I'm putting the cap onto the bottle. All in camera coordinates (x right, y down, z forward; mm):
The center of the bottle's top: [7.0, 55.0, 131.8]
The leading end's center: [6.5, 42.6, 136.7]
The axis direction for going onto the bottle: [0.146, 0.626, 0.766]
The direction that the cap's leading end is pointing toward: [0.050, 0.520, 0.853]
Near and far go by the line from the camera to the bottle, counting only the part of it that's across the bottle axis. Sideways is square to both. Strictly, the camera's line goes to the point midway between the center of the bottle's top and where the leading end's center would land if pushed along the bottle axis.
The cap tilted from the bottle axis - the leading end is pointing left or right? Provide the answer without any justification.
left
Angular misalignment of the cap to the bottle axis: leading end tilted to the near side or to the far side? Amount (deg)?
far side, 9.0 degrees
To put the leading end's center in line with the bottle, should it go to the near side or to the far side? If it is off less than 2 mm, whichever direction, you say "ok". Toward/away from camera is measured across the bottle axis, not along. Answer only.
near side
